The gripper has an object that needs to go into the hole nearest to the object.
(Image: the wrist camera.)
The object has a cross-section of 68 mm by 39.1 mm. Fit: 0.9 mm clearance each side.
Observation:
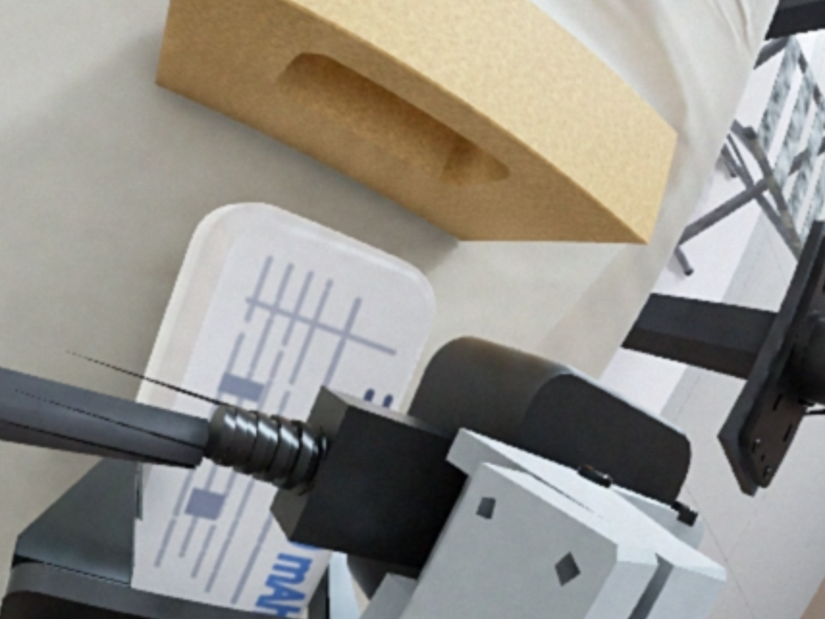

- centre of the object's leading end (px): [328, 232]
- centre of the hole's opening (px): [391, 126]
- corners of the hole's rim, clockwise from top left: [306, 44], [522, 177], [450, 188], [267, 87]
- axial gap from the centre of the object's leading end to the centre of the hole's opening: 37 mm
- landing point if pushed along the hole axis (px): [377, 119]
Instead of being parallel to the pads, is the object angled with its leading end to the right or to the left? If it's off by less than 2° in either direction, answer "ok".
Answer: ok
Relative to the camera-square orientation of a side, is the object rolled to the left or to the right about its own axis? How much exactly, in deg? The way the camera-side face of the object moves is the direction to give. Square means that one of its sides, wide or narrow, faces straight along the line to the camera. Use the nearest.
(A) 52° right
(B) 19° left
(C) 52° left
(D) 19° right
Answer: D
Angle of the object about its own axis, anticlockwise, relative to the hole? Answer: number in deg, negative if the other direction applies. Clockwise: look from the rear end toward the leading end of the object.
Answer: -2
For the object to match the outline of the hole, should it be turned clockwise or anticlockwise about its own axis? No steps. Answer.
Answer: anticlockwise
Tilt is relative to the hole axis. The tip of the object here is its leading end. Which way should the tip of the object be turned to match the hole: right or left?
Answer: Right
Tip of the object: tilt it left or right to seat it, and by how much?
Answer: Right by 3°
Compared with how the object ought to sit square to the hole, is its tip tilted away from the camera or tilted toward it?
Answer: Toward it
